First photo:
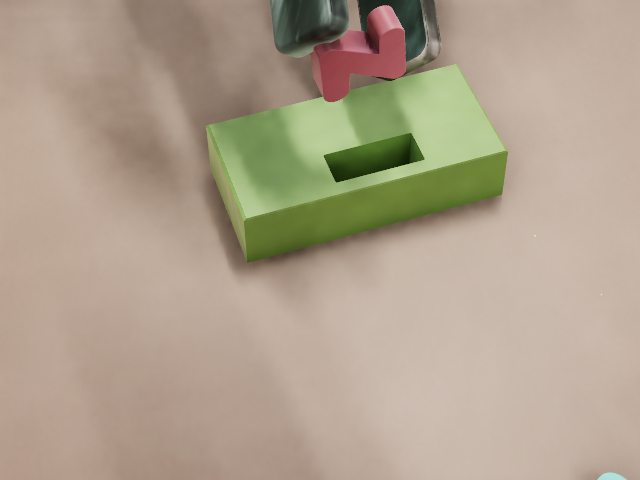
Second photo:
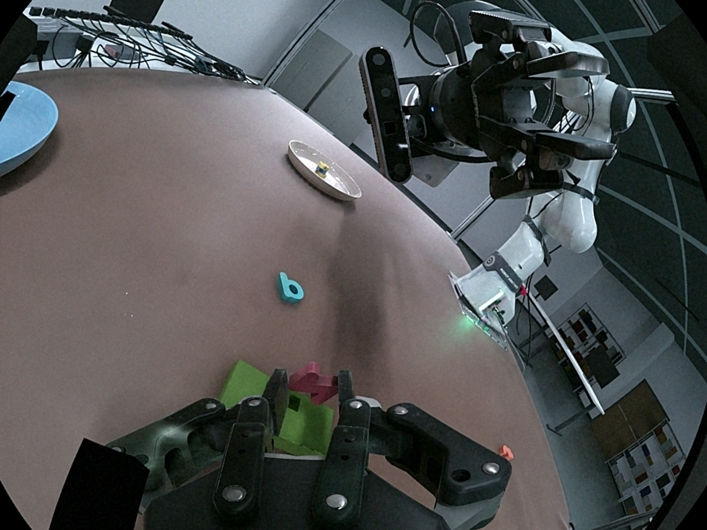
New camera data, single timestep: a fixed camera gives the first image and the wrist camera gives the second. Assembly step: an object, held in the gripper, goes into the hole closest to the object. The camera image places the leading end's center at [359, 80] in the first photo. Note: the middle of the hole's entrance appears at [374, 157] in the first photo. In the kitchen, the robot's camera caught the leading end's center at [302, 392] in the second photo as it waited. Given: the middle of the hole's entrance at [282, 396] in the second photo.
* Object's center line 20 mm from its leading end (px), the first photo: [357, 33]
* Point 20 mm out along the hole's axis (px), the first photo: [375, 107]
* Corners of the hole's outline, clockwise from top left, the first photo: [323, 155], [411, 132], [425, 159], [335, 182]
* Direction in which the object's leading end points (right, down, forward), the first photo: [0.06, 0.50, 0.86]
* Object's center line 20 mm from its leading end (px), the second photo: [324, 377]
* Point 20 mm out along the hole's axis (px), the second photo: [297, 385]
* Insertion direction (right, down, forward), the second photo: [-0.63, 0.65, 0.42]
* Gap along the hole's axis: 24.8 mm
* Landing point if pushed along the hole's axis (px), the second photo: [282, 406]
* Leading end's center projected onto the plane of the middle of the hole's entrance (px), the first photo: [358, 142]
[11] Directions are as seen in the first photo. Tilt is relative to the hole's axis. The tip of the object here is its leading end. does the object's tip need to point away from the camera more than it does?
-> no
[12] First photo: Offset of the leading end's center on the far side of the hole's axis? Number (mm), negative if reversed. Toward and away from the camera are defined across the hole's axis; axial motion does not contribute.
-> 5.5
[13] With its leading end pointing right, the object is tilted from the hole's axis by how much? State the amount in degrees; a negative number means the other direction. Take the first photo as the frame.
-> 3
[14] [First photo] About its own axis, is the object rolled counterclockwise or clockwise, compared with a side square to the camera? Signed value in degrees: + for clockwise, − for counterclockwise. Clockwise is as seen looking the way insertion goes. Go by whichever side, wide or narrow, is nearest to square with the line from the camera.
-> -19
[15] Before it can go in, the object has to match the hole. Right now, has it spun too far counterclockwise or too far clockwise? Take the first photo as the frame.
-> counterclockwise
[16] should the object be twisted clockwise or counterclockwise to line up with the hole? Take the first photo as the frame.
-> clockwise
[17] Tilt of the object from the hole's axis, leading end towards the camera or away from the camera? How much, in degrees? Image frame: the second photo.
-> Towards, 10 degrees
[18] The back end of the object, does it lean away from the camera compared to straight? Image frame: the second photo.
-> Yes
